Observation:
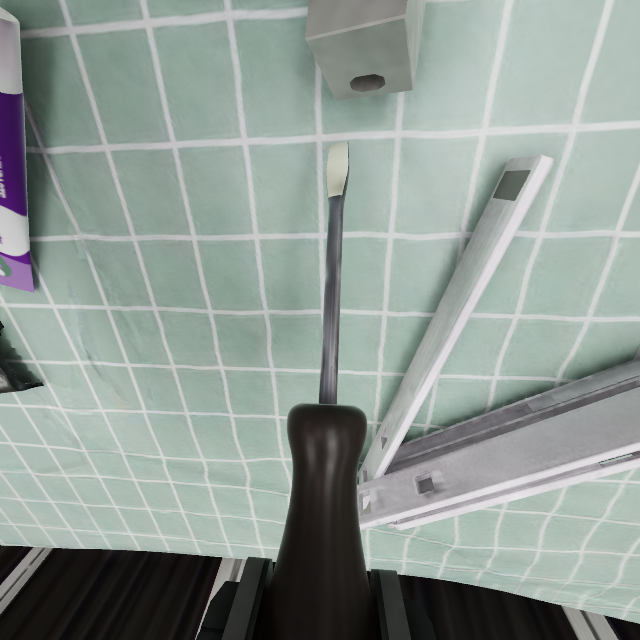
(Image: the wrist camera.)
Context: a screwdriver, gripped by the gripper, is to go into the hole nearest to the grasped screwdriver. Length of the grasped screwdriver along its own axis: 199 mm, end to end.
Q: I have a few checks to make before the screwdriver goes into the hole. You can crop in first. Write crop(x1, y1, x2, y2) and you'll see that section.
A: crop(250, 30, 430, 210)
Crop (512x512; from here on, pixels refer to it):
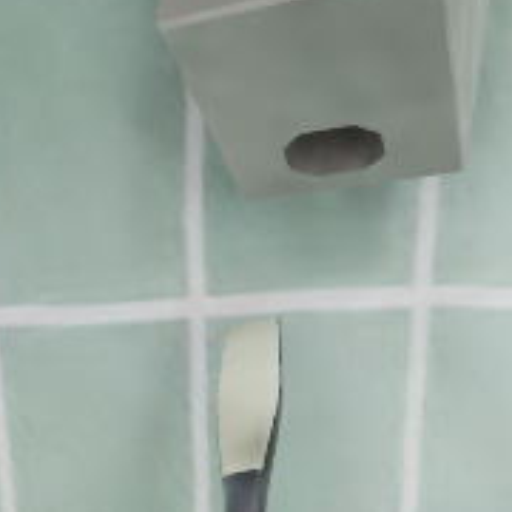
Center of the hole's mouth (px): (333, 151)
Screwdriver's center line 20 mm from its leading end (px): (247, 445)
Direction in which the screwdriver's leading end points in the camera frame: [0.05, -0.96, 0.26]
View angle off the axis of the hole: 56°
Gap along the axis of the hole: 0.0207 m
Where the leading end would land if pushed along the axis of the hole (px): (270, 167)
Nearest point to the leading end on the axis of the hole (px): (313, 316)
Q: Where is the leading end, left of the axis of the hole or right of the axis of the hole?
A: Left
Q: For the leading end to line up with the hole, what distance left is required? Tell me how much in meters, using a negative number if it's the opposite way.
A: -0.0082
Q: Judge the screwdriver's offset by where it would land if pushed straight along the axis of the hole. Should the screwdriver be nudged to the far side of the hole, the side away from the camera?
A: No
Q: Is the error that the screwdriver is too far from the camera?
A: Yes
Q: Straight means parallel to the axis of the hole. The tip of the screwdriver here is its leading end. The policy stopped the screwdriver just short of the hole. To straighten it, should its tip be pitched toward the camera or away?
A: Its tip should be pitched toward the camera.
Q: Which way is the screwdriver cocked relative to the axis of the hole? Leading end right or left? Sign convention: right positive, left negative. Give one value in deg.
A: -4
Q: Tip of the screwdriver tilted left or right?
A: Left
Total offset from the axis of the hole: 0.0092 m
